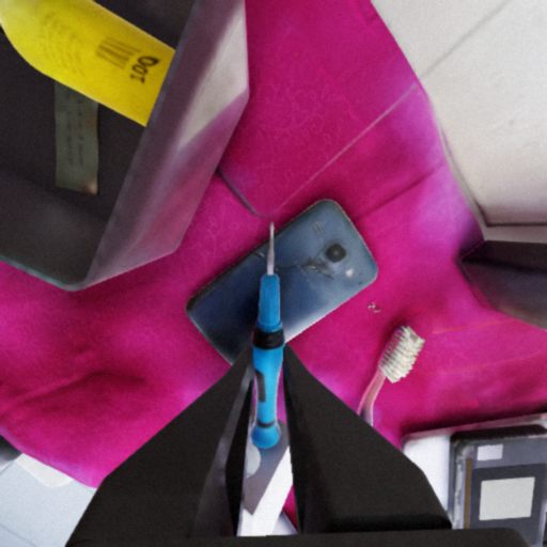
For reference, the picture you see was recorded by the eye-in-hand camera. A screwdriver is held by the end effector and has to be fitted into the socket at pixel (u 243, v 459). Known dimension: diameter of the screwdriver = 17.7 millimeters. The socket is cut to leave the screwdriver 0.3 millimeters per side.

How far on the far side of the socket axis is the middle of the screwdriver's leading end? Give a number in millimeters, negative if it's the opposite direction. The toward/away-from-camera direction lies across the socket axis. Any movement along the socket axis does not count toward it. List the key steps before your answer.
Leading end at (265, 433), socket at (243, 459)
Gap along the axis ≈ 4.4 mm
Pushed straight in, it lands at (265, 439)
Its miss has a component of 18.4 px away from the camera
Scale that way ≈ 1.82 px/mm
Offset = 18.4 / 1.82 = 10.1 mm
Answer: 10.1
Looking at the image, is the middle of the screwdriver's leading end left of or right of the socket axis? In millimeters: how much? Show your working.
Leading end at (265, 433), socket at (243, 459)
Gap along the axis ≈ 4.4 mm
Pushed straight in, it lands at (265, 439)
Its miss has a component of 22.0 px right
Scale that way ≈ 1.78 px/mm
Offset = 22.0 / 1.78 = 12.4 mm
Answer: Right, 12.4 mm
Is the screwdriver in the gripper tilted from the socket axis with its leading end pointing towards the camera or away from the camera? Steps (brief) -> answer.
If it were straight, the screwdriver would be seen about 40° from end-on
It's seen about 37° from end-on
Its rear end leans 40 - 37 = 3° towards the camera, so its leading end points away from the camera
Answer: Away
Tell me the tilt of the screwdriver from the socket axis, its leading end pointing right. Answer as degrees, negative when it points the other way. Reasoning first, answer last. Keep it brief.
Leading end at (265, 433)
50 mm back along its center line: (267, 361)
If it were straight, that would be at (266, 357)
The difference has a component of 0.5 px right
At about 1.9 px/mm, that's 0.5 / 1.9 = 0.3 mm
Its rear end leans asin(0.3 / 50) = 0° that way
Answer: 0
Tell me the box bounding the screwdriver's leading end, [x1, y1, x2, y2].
[250, 419, 280, 449]
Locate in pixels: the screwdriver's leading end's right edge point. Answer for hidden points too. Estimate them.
(280, 432)
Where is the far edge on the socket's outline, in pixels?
(244, 442)
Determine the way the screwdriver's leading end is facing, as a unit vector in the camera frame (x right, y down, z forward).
[-0.03, 0.96, 0.28]
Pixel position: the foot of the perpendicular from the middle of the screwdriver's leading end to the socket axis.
(243, 452)
